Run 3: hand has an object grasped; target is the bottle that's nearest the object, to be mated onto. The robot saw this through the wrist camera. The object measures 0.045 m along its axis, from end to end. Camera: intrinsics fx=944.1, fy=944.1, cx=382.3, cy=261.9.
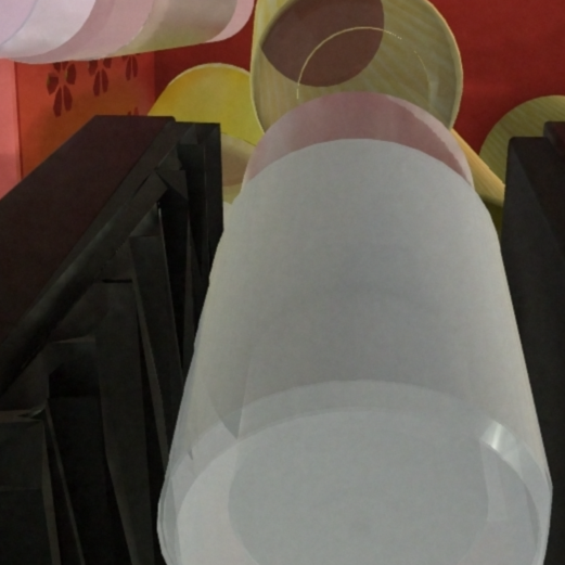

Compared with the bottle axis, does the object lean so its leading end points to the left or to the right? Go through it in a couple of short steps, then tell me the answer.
Leading end at (358, 200)
30 mm back along its center line: (358, 391)
If it were straight, that would be at (401, 319)
The difference has a component of 41.6 px to the left
At about 13.74 px/mm, that's 41.6 / 13.74 = 3.0 mm
Its back end leans asin(3.0 / 30) = 6° that way, so its leading end points to the right
So: Right
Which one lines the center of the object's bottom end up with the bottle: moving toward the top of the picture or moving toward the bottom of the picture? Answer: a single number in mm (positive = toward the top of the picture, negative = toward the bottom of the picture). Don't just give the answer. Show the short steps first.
Leading end at (358, 200), bottle at (364, 96)
Gap along the axis ≈ 35.3 mm
Pushed straight on, it lands at (331, 126)
Its miss has a component of 29.2 px toward the bottom of the picture
Scale that way ≈ 7.36 px/mm
Offset = 29.2 / 7.36 = 4.0 mm
So: 4.0
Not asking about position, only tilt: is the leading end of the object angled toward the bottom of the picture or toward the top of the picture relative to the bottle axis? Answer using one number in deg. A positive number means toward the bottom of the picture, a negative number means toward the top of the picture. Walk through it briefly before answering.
Leading end at (358, 200)
30 mm back along its center line: (358, 391)
If it were straight, that would be at (401, 319)
The difference has a component of 74.6 px toward the bottom of the picture
At about 12.5 px/mm, that's 74.6 / 12.5 = 6.0 mm
Its back end leans asin(6.0 / 30) = 12° that way, so its leading end points toward the top of the picture
So: -12
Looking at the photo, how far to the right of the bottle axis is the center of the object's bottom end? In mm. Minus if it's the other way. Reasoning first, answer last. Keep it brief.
Leading end at (358, 200), bottle at (364, 96)
Gap along the axis ≈ 35.3 mm
Pushed straight on, it lands at (331, 126)
Its miss has a component of 33.4 px to the left
Scale that way ≈ 7.38 px/mm
Offset = 33.4 / 7.38 = 4.5 mm
So: -4.5
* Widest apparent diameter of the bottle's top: 135 px
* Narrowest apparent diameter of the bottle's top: 131 px
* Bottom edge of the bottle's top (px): (365, 162)
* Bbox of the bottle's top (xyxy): [298, 28, 430, 161]
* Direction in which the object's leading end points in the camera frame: [-0.02, -0.53, 0.85]
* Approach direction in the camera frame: [-0.13, -0.34, 0.93]
